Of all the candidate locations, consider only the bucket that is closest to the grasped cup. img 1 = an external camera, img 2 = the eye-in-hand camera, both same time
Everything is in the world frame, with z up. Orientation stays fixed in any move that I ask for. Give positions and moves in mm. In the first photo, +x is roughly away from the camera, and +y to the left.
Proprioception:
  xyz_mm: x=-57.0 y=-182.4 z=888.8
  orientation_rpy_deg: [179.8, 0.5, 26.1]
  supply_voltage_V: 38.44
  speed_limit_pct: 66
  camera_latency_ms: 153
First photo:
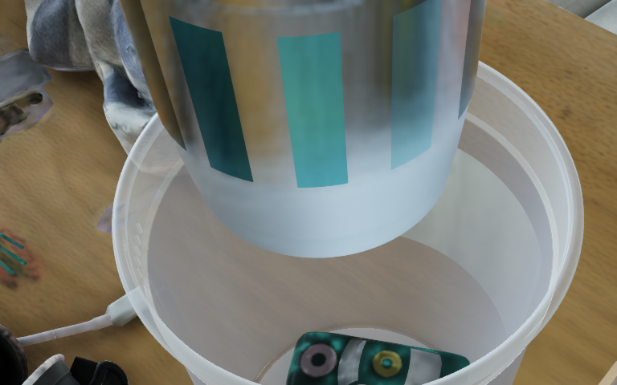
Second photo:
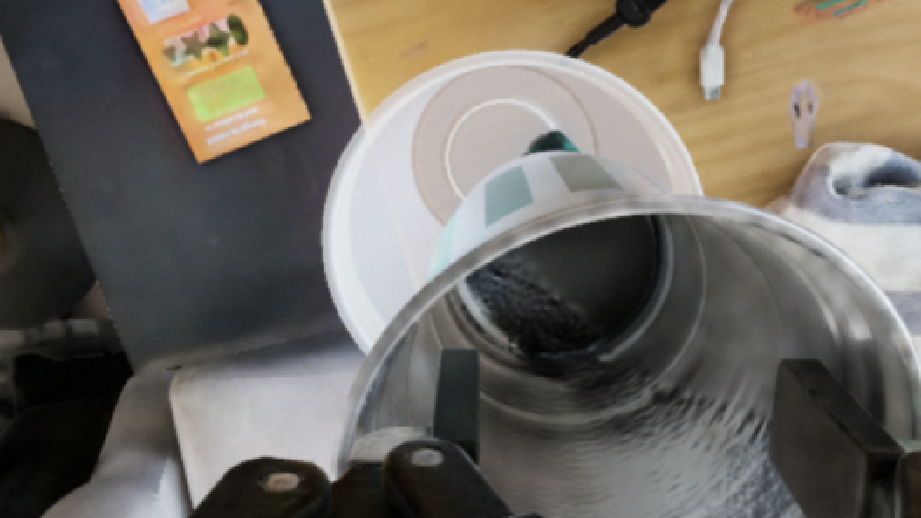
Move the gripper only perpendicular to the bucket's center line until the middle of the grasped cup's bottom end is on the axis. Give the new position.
x=-67.9 y=-186.6 z=888.8
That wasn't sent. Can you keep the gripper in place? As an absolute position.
x=-57.0 y=-182.4 z=888.8
